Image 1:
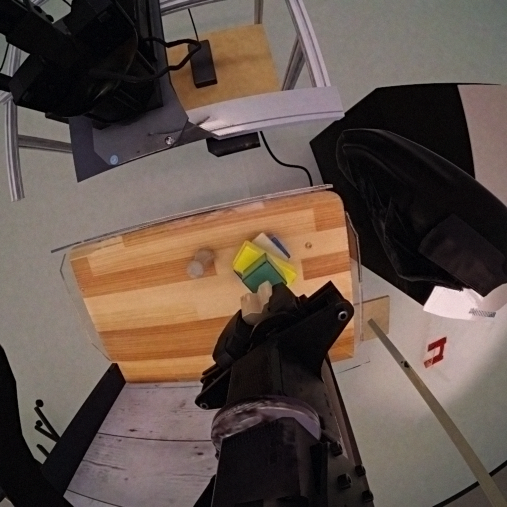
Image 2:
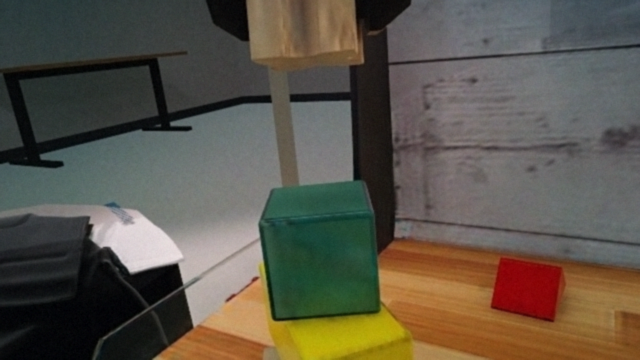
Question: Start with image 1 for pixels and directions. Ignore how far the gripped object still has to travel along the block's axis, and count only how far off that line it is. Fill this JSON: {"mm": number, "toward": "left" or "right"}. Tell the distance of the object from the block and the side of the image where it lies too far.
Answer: {"mm": 3.4, "toward": "left"}
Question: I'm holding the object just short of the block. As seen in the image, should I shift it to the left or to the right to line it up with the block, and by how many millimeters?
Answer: To the right, 3.4 mm
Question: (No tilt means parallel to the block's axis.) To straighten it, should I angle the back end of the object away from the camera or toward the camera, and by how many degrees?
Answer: Toward the camera, 9.2 degrees
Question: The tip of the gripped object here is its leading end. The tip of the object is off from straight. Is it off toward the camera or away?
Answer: toward
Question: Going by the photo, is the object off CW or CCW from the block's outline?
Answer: It's off 7.5° CW.
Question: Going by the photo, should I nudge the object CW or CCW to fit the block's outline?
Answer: Nudge it 7.5° CCW.
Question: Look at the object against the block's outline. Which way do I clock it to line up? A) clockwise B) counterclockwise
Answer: B
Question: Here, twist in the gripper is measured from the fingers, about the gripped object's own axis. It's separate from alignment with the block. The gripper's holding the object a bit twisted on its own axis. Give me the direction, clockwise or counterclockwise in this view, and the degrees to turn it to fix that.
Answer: Counterclockwise, 7.7°
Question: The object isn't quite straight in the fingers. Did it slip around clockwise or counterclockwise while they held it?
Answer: It slipped around clockwise, 7.7 degrees.
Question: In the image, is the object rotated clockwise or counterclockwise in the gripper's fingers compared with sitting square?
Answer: clockwise
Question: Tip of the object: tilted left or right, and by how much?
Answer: Left by 4.7°
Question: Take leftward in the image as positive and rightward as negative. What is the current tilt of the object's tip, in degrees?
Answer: 4.7°
